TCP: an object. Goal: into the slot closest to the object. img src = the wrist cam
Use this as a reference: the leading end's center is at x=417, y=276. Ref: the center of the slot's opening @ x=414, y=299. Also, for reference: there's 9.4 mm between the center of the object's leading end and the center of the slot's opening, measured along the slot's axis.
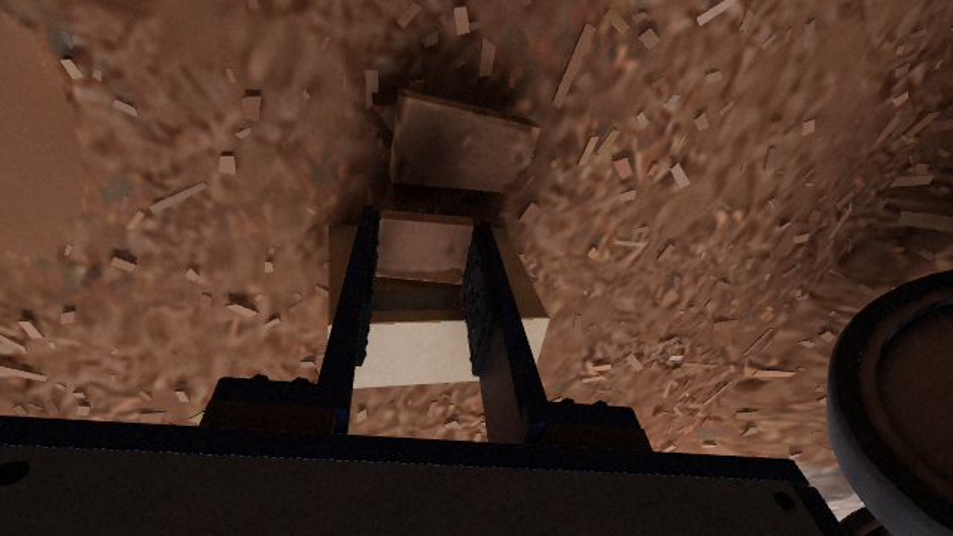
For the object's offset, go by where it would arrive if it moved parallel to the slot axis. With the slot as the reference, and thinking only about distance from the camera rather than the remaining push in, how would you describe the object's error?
Further from the camera than the target
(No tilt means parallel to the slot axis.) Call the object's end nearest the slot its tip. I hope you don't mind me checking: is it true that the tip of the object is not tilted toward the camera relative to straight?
No
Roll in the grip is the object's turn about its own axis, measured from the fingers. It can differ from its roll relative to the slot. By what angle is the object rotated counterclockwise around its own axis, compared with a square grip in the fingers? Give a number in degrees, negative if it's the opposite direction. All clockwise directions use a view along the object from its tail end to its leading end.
-2
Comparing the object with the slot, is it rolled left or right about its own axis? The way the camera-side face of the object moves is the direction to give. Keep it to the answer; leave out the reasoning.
Left
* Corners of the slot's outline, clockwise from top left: x=363, y=290, x=460, y=289, x=466, y=309, x=364, y=311
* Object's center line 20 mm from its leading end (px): x=422, y=227
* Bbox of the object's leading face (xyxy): [372, 268, 462, 284]
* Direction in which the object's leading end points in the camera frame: [-0.13, 0.89, 0.44]
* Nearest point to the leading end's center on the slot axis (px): x=416, y=280
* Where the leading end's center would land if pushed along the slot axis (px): x=415, y=296
